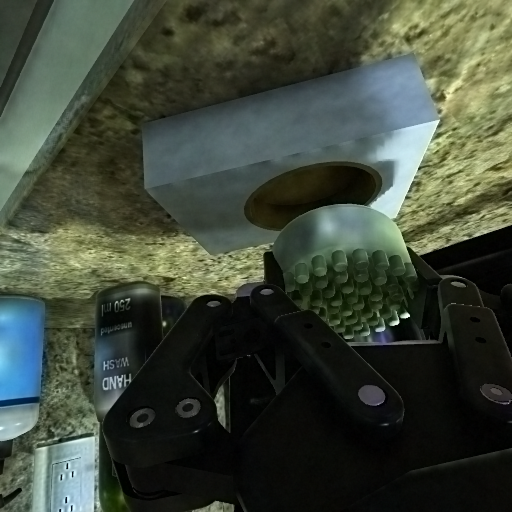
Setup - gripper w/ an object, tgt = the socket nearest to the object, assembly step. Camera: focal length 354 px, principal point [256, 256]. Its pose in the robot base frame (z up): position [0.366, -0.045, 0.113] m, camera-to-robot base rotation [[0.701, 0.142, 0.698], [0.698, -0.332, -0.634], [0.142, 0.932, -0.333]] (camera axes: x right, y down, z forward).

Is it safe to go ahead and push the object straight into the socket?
Not yet. Swing the object's tail end 20 deg away from the viewer, pivoting on its leading end. Move the object 5.4 mm to the left and 5.8 mm toward the viewer. Then push it straight in.
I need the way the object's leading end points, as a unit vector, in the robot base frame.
[0.32, -0.15, -0.94]
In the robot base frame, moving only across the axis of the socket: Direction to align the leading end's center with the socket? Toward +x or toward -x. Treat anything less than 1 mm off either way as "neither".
-x
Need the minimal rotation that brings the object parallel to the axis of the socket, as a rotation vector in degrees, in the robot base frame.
[9, 19, 0]
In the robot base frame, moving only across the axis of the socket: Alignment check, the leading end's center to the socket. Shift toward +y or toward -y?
-y
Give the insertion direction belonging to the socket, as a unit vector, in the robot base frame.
[0.00, 0.00, -1.00]
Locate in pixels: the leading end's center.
[333, 246]
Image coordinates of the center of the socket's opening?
[311, 202]
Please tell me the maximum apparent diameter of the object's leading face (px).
124 px
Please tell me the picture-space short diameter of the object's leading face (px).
77 px
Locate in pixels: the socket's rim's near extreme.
[303, 170]
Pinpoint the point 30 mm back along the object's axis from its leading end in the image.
[343, 298]
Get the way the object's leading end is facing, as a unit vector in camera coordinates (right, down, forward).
[-0.01, -0.78, 0.63]
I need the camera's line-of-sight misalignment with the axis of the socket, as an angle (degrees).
64 deg
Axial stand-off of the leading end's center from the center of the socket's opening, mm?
22.8 mm
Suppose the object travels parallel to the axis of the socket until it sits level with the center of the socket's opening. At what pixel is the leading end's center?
[323, 204]
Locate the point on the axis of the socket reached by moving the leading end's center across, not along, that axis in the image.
[321, 244]
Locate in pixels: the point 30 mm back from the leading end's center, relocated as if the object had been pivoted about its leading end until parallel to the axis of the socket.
[347, 306]
